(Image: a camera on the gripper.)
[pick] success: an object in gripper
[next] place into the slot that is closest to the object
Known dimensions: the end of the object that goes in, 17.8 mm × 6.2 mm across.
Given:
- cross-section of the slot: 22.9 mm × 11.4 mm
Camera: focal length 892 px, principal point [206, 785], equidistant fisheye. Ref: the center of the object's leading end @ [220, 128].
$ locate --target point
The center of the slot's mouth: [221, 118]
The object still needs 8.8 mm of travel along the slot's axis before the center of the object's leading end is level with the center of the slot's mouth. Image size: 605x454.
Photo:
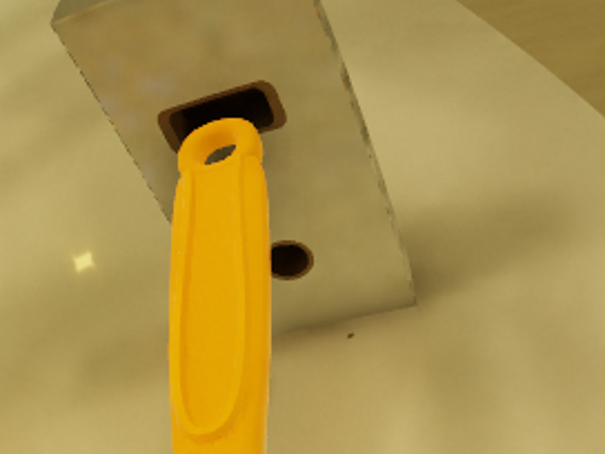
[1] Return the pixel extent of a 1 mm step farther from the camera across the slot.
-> 3.5
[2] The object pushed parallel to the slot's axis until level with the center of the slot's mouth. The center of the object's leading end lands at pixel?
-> [220, 111]
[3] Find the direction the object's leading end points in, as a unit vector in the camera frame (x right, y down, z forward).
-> [0.01, -0.95, 0.31]
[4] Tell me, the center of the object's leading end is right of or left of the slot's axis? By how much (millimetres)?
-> 0.3 mm left
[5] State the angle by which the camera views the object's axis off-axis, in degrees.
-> 29.6
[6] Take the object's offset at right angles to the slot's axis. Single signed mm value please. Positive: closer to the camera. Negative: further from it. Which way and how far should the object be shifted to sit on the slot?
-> -2.0
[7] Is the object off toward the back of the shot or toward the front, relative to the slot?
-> Toward the front
